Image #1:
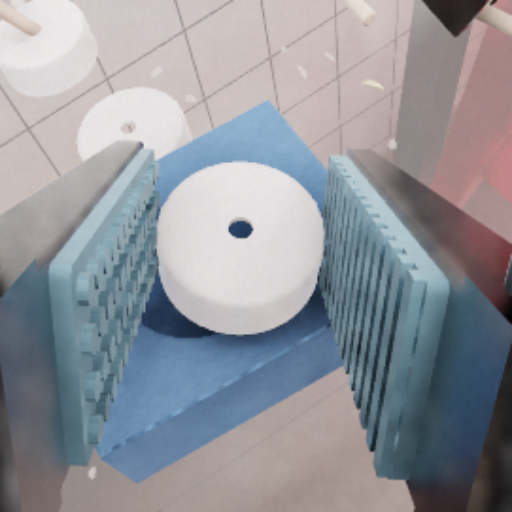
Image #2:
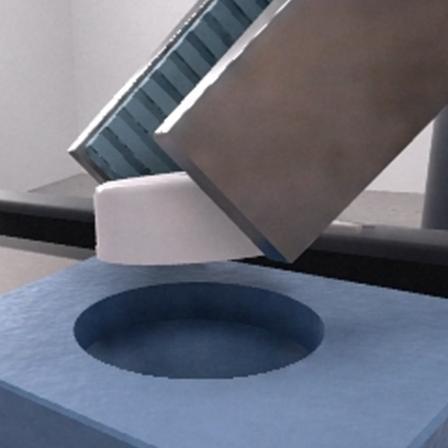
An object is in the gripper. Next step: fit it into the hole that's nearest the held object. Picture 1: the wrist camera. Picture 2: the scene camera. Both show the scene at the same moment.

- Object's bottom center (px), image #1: [238, 260]
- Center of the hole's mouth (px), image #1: [196, 261]
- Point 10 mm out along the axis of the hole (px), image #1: [185, 234]
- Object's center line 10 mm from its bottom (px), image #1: [240, 232]
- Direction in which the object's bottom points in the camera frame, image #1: [0.00, 0.38, 0.93]
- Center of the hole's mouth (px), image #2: [192, 323]
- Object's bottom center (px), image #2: [194, 248]
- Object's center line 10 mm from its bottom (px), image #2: [191, 183]
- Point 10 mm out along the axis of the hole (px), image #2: [192, 258]
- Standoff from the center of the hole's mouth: 7.9 mm
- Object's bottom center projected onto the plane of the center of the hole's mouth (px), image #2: [194, 294]
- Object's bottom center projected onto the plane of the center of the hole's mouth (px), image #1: [244, 281]
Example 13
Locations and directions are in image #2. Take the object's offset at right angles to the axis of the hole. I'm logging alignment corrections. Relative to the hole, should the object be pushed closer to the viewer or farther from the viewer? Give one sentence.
It should be pushed closer to the viewer.
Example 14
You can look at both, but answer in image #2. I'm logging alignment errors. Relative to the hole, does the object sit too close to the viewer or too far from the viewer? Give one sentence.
It sits too far from the viewer.
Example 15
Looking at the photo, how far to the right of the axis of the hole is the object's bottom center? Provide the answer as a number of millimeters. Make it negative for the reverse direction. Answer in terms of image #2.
0.3
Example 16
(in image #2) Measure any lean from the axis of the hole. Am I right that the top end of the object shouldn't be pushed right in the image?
No
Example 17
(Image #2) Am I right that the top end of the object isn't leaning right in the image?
Yes
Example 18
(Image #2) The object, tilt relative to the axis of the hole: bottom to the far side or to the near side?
Near side
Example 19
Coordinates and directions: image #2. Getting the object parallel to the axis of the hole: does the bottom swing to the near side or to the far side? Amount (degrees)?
Far side, 10.0°
